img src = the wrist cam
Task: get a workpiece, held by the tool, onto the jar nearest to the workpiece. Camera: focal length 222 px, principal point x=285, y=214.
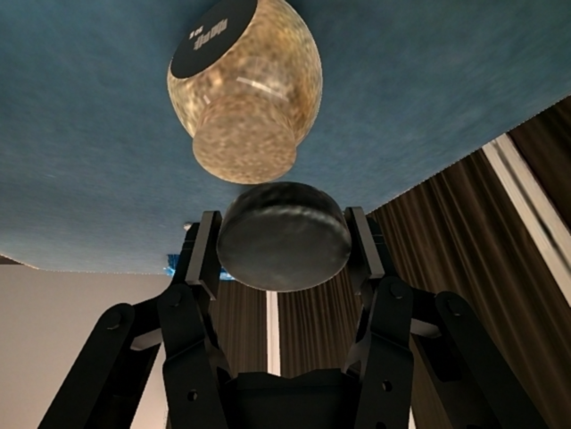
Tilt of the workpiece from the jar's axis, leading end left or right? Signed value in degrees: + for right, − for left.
2.4
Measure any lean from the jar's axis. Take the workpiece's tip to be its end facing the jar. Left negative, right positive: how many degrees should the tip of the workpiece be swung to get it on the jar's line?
-2.4°
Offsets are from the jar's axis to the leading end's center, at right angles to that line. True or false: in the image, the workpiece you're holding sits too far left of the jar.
False
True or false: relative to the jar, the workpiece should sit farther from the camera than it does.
False
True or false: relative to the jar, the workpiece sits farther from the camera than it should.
True
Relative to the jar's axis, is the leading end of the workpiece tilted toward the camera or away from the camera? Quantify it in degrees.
Away, 23.7°
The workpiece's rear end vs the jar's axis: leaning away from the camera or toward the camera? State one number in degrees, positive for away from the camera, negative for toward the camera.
-23.7
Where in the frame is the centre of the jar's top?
x=246, y=156
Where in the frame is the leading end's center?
x=283, y=232
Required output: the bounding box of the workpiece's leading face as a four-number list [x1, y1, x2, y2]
[222, 181, 344, 268]
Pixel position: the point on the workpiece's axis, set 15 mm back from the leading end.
x=284, y=254
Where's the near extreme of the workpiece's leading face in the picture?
x=288, y=181
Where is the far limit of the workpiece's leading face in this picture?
x=280, y=269
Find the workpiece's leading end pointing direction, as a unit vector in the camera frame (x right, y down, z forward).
[-0.04, -0.65, 0.76]
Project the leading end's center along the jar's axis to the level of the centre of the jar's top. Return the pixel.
x=280, y=173
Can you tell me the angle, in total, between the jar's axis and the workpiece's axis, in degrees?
23.8°
